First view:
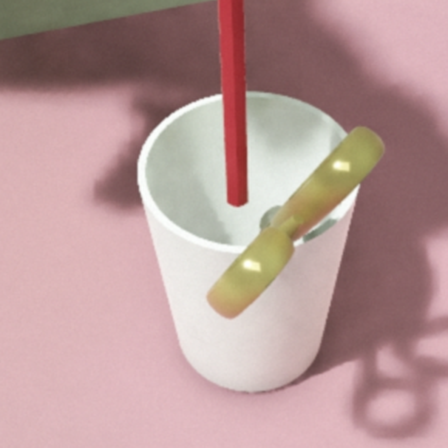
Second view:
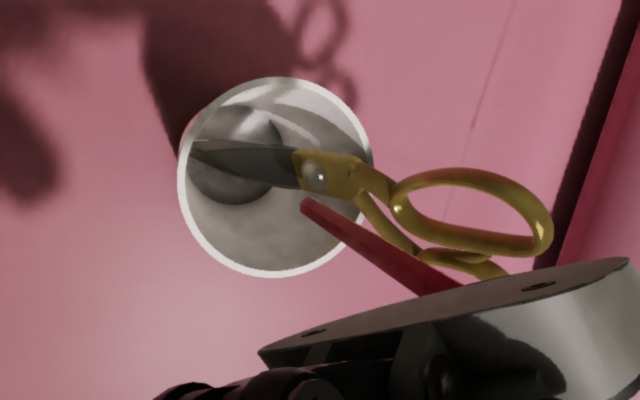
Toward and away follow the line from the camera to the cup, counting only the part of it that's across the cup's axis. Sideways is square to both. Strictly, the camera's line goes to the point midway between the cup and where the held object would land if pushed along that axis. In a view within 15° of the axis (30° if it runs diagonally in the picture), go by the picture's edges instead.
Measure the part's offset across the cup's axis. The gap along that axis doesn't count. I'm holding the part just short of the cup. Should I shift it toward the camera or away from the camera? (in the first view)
I should shift it away from the camera.
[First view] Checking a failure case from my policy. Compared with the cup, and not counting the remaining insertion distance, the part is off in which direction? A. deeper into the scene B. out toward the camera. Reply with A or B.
B
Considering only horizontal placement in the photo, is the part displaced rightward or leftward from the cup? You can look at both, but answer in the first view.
It's displaced leftward.
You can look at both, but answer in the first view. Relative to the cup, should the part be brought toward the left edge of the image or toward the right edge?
It should be brought toward the right edge.
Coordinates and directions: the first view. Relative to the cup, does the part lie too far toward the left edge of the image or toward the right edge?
It lies too far toward the left edge.
